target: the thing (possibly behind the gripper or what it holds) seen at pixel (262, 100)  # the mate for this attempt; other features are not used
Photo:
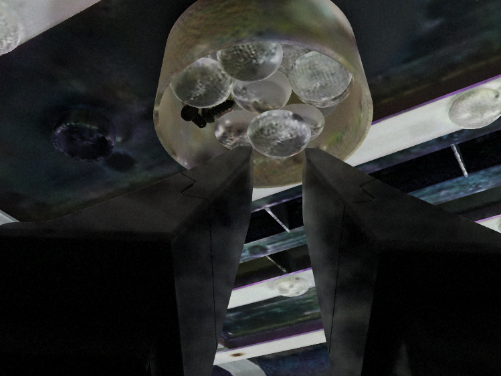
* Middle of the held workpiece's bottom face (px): (279, 131)
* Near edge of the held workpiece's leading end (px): (278, 108)
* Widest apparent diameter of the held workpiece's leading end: 63 px
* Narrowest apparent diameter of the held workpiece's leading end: 43 px
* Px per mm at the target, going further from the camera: 2.7
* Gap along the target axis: 11 mm
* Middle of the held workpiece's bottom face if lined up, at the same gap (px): (263, 132)
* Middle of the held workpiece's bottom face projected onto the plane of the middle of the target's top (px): (277, 99)
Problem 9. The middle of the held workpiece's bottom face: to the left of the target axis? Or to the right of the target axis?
Right
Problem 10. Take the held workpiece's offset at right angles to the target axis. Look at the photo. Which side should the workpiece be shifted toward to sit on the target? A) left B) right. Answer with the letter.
A
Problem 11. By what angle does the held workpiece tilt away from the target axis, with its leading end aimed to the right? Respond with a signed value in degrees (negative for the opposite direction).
4
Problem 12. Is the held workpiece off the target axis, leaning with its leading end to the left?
No
